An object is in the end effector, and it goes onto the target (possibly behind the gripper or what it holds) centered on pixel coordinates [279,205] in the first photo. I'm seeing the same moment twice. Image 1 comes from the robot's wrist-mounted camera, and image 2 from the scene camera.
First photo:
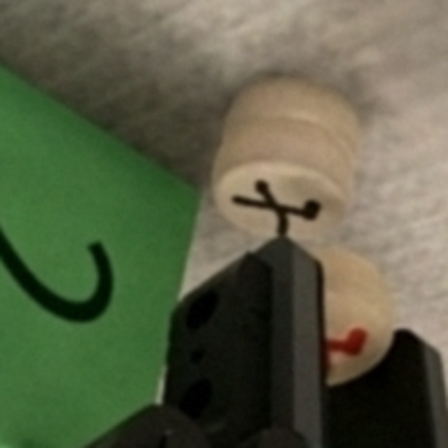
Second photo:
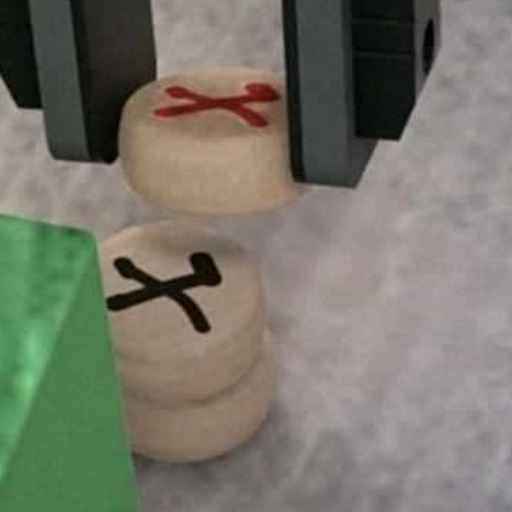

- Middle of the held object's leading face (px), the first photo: [315, 297]
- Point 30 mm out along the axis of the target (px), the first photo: [257, 362]
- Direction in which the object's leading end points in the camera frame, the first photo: [-0.07, -0.71, 0.70]
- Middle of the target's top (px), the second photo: [165, 283]
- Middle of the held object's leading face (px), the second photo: [223, 178]
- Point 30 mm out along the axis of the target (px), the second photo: [149, 108]
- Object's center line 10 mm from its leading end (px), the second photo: [220, 101]
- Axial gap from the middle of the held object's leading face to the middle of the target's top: 16.1 mm
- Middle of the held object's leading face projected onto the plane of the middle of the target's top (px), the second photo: [229, 269]
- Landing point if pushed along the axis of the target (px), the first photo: [324, 217]
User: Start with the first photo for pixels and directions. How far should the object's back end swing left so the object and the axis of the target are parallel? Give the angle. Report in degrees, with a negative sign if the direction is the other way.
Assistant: 9
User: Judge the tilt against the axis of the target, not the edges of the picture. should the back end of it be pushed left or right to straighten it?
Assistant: left
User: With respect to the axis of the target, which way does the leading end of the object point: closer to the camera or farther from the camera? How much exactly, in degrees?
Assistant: Farther, 18°
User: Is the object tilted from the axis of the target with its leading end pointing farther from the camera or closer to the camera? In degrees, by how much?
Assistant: Farther, 18°
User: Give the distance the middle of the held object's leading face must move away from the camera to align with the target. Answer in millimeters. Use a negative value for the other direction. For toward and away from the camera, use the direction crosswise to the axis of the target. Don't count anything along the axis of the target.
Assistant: -1.7
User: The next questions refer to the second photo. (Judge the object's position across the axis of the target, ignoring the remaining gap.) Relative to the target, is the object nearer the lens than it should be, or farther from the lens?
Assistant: Farther
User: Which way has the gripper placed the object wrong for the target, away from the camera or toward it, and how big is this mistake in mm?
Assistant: Away from the camera, 1.6 mm.
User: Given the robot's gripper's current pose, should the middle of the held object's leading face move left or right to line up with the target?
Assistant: Left
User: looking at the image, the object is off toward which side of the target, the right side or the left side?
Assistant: the right side
